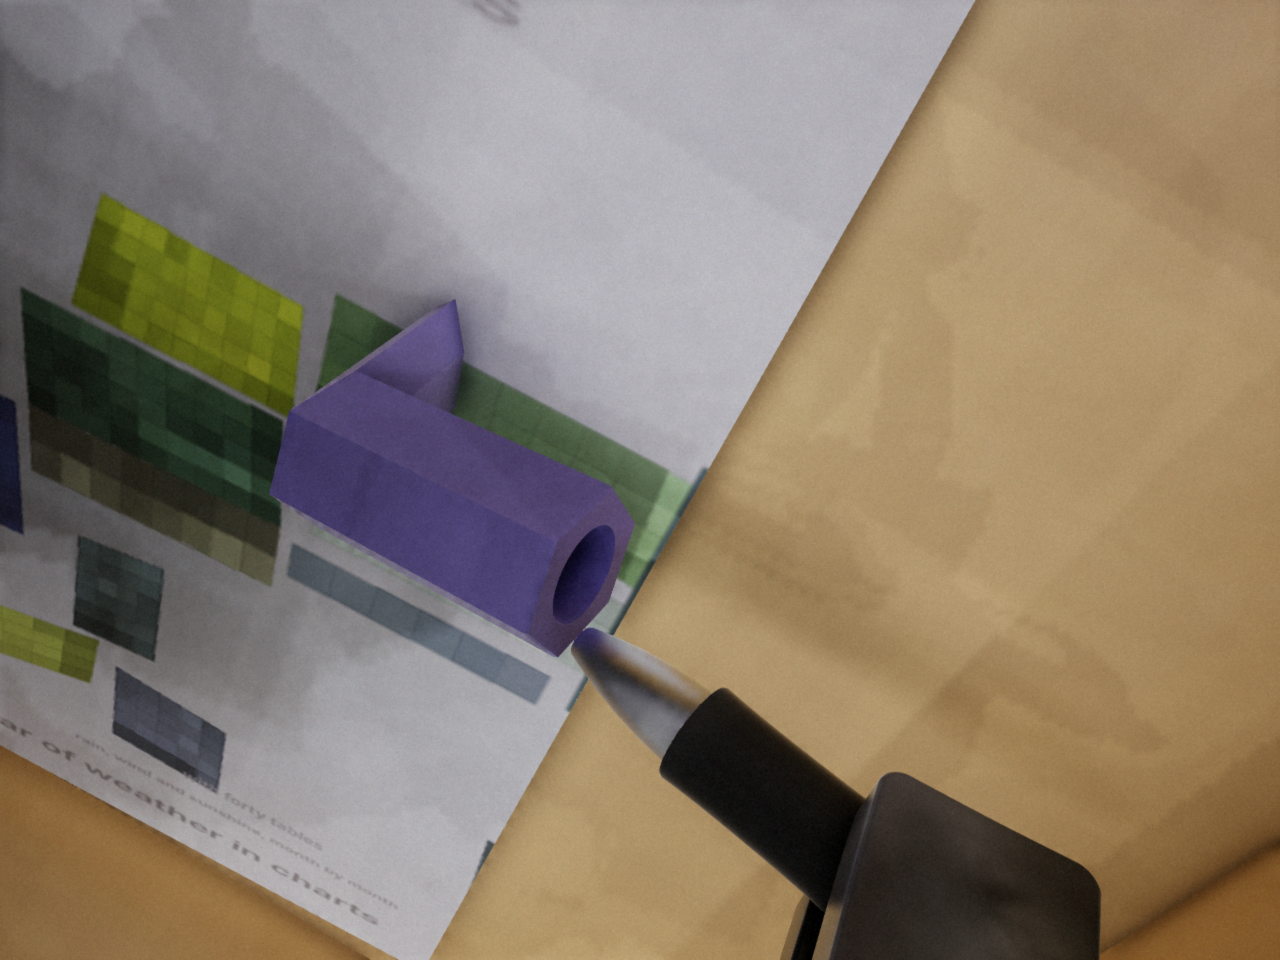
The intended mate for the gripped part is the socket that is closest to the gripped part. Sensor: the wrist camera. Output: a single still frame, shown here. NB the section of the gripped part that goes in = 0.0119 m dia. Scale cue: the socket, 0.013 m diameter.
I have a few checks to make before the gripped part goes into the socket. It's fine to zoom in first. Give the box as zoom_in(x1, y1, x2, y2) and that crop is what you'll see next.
zoom_in(380, 290, 1050, 960)
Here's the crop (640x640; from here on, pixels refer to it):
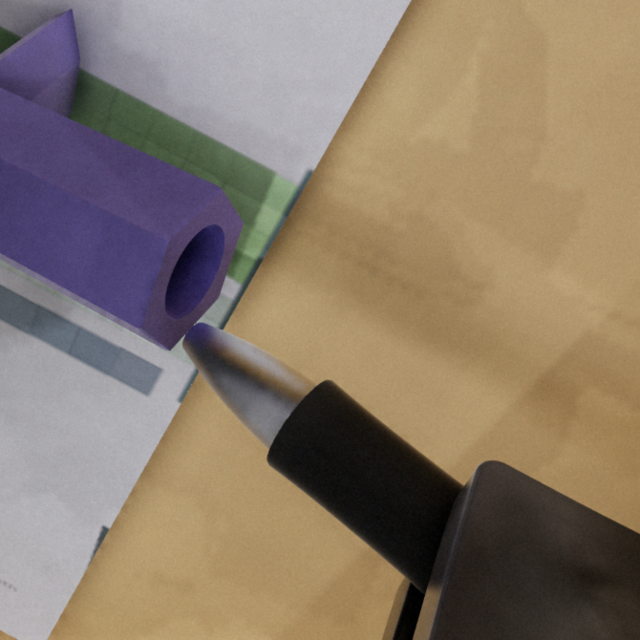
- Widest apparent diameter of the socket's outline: 105 px
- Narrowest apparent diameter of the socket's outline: 41 px

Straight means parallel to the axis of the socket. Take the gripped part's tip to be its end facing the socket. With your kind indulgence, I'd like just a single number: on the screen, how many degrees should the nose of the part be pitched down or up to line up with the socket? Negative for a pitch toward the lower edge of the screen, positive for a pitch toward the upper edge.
-10°

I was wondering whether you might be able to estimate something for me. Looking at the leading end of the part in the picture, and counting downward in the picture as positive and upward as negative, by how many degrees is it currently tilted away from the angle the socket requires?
-10°
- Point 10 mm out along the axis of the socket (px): (264, 306)
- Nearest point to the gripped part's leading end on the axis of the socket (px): (218, 283)
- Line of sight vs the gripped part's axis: 69 degrees
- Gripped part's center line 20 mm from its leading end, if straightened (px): (335, 410)
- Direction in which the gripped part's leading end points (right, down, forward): [-0.75, -0.52, 0.40]

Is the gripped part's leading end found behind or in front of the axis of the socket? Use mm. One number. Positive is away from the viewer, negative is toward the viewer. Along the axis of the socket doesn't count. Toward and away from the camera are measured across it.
-0.3
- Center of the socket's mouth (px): (195, 272)
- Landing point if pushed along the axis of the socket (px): (169, 321)
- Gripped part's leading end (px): (191, 333)
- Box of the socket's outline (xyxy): [164, 224, 224, 319]
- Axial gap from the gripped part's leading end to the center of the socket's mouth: 3.3 mm
